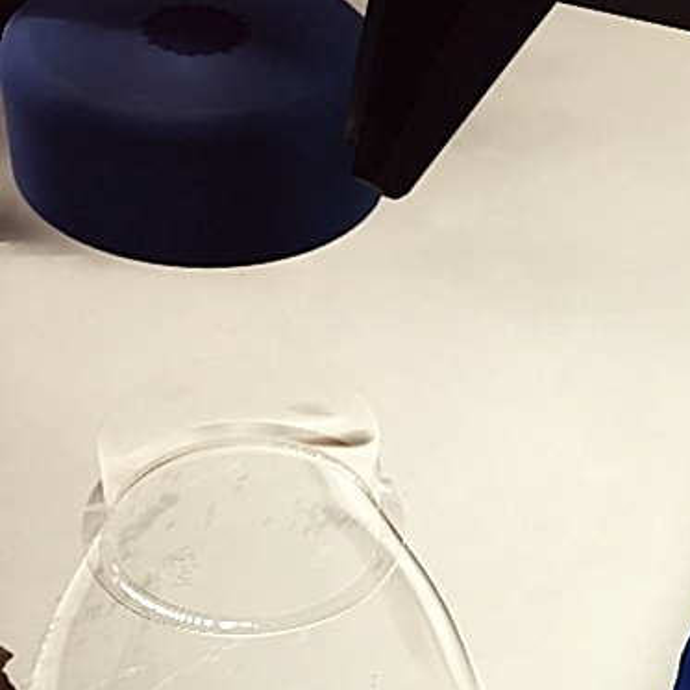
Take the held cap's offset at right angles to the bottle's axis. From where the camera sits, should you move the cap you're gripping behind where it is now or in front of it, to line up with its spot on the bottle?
Behind
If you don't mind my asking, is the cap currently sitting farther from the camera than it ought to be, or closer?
closer
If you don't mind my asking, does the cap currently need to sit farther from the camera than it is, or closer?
farther
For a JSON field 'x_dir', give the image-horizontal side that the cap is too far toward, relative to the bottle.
left
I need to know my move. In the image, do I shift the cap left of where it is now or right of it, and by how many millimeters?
Right of it, 1.5 mm
